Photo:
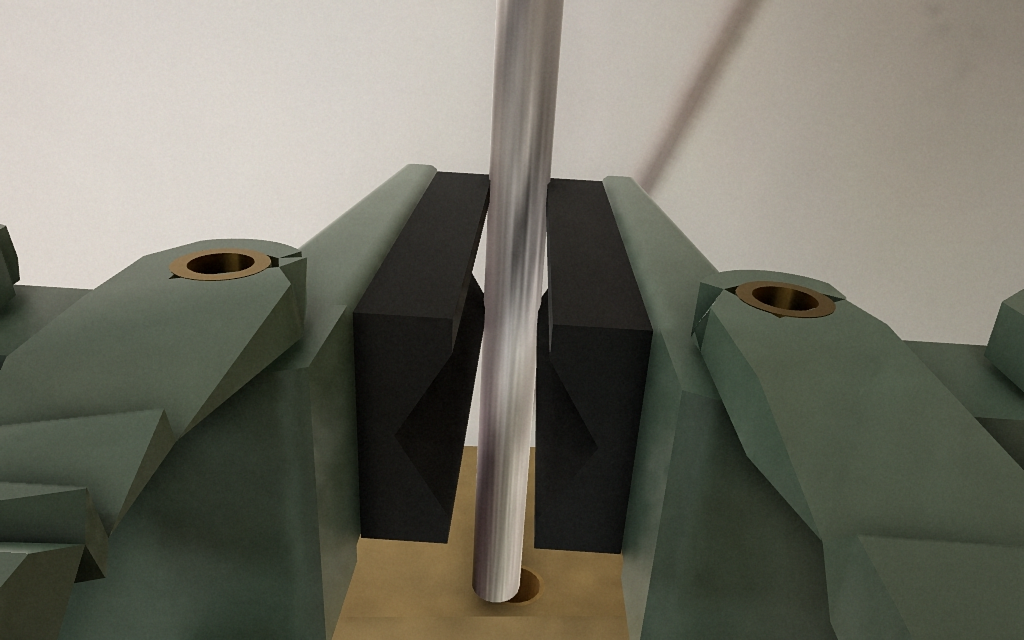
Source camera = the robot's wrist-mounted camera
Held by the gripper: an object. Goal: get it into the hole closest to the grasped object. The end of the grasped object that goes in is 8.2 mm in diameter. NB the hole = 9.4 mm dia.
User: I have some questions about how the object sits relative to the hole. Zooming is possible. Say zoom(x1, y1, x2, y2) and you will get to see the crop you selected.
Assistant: zoom(370, 370, 640, 640)
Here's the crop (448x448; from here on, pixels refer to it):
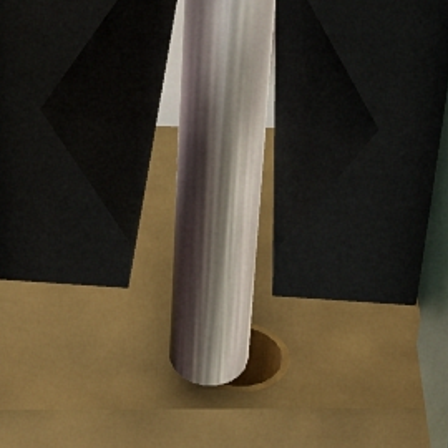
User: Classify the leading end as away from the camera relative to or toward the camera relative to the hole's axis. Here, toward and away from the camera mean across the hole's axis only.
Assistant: Toward
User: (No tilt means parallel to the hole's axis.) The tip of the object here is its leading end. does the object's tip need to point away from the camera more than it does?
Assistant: no
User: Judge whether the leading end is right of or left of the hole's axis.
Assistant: Left
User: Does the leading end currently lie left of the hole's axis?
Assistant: Yes
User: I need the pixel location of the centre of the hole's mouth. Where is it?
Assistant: (237, 355)
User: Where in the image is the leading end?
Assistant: (208, 358)
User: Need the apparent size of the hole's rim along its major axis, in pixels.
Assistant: 90 px
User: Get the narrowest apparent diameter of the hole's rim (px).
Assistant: 59 px
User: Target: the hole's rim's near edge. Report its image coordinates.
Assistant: (236, 386)
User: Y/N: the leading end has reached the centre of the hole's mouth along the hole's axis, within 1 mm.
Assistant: Yes
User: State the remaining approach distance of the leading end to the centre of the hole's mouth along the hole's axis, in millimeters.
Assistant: 0.9 mm
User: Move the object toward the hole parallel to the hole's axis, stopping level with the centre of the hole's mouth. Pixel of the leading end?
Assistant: (207, 365)
